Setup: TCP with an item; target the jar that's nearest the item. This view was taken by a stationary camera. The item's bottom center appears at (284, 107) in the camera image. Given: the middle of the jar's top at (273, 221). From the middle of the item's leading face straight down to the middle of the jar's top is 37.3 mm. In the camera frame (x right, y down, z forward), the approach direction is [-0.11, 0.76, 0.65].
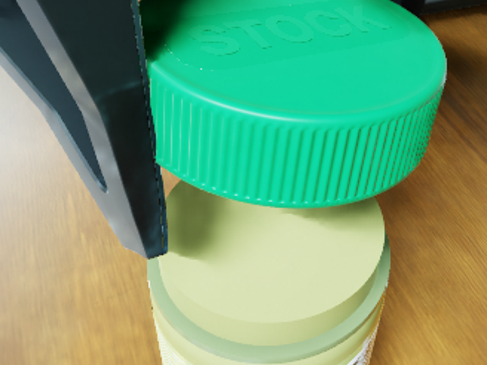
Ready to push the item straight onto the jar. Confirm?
No. Swing the item's top 4° left and 5° toward the camera, pivoting on its bottom. Move the item 2 mm left and 2 mm toward the camera. Then guide it straight on.

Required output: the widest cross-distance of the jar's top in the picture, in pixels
230 px

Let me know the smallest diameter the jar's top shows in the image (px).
177 px

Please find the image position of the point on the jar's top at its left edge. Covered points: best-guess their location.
(155, 219)

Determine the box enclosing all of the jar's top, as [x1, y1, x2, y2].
[155, 145, 385, 322]

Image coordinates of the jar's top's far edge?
(276, 145)

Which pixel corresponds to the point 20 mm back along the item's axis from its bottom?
(294, 28)

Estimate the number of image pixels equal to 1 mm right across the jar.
3.8

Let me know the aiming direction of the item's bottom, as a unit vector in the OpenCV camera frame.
[-0.17, 0.81, 0.56]

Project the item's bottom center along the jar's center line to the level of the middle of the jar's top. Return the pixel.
(279, 215)
